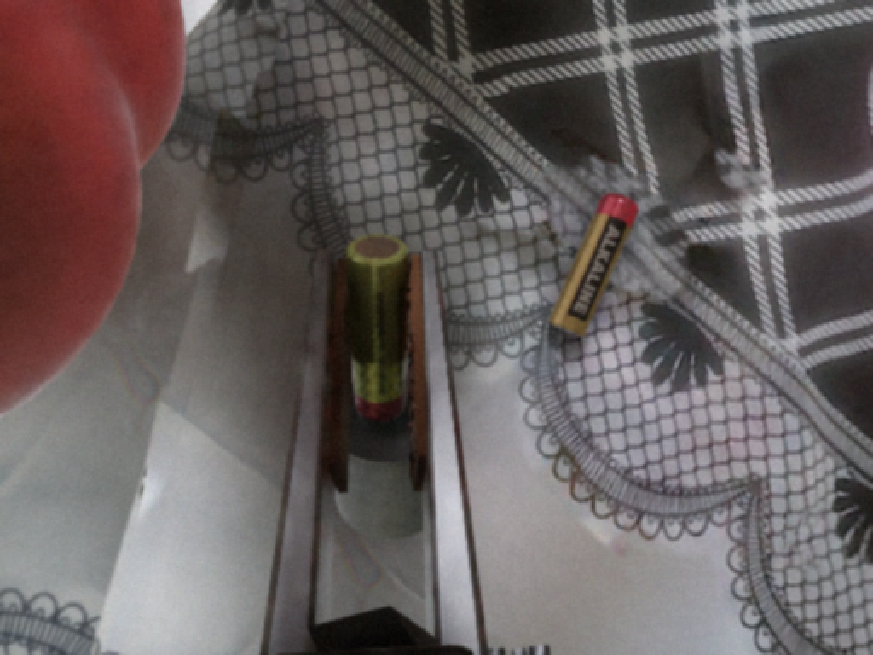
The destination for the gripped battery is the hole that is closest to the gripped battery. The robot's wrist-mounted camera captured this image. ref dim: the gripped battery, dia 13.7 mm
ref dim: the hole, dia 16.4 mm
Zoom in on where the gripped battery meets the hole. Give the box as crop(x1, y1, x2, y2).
crop(270, 220, 530, 480)
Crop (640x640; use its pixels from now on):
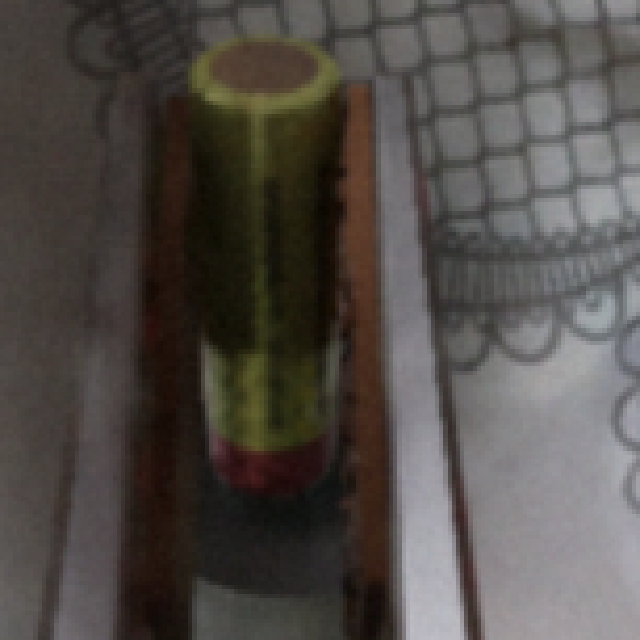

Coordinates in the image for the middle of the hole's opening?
(291, 477)

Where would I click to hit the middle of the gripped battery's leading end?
(272, 468)

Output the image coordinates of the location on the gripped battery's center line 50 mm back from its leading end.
(264, 68)

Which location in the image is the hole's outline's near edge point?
(295, 532)

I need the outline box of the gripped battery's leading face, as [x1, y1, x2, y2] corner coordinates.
[219, 431, 326, 508]

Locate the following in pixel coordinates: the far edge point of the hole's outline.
(289, 426)

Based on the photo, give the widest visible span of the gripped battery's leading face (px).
108 px

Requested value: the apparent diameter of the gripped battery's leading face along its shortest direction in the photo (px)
76 px

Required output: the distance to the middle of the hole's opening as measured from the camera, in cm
16.6 cm

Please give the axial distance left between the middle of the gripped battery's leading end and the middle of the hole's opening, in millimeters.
2.6 mm

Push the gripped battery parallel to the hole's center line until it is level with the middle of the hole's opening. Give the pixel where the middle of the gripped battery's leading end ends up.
(273, 485)

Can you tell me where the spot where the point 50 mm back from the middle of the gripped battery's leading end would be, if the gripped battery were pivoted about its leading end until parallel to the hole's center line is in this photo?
(251, 75)

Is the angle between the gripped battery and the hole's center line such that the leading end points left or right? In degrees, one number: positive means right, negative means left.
-1

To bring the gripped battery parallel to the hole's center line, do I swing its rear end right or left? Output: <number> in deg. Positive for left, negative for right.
1

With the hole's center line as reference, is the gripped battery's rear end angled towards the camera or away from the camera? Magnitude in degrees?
Away, 1°

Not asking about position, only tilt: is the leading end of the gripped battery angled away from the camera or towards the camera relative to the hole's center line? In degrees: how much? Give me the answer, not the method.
Towards, 1°

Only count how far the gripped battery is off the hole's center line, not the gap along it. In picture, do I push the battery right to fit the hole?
Yes
